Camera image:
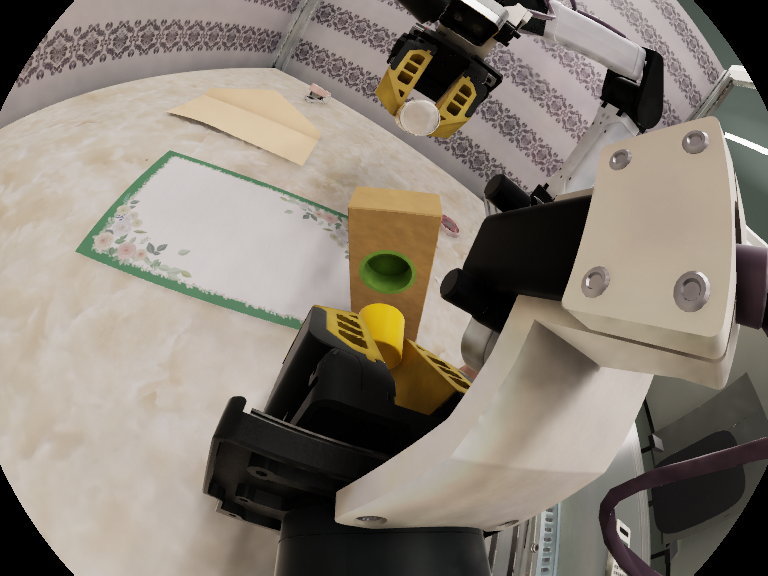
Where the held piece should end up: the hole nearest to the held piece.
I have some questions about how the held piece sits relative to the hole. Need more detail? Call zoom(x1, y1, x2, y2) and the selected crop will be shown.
zoom(290, 230, 460, 400)
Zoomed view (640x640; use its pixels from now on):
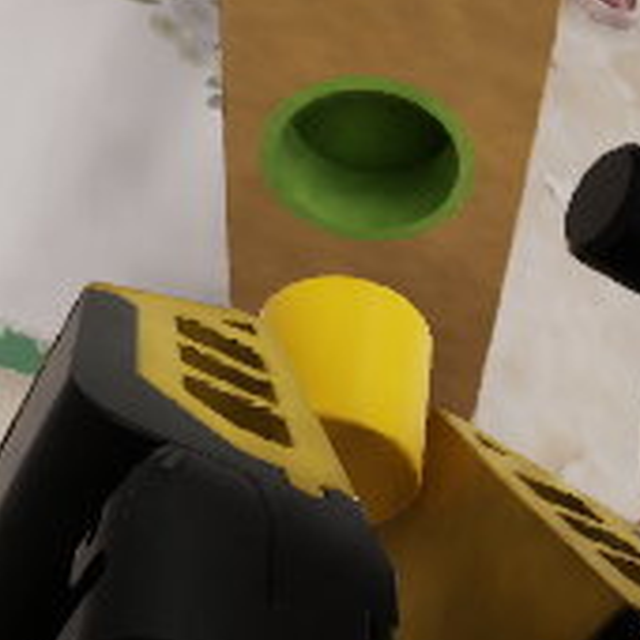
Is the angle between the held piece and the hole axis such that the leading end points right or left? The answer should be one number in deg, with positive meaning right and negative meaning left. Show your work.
Leading end at (343, 340)
10 mm back along its center line: (335, 392)
If it were straight, that would be at (335, 395)
The difference has a component of 0.5 px left
At about 7.28 px/mm, that's 0.5 / 7.28 = 0.1 mm
Its rear end leans asin(0.1 / 10) = 1° that way, so its leading end points right
=> 1
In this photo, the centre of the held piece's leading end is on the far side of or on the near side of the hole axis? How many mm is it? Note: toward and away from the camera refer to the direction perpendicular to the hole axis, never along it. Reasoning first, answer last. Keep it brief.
Leading end at (343, 340), hole at (366, 163)
Gap along the axis ≈ 35.7 mm
Pushed straight in, it lands at (365, 176)
Its miss has a component of 12.8 px to the far side
Scale that way ≈ 4.54 px/mm
Offset = 12.8 / 4.54 = 2.8 mm
=> 2.8 mm to the far side
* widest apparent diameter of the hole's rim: 184 px
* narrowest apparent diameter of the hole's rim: 139 px
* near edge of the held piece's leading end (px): (352, 276)
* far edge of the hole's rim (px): (357, 229)
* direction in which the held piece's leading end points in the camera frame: [0.10, -0.64, 0.77]
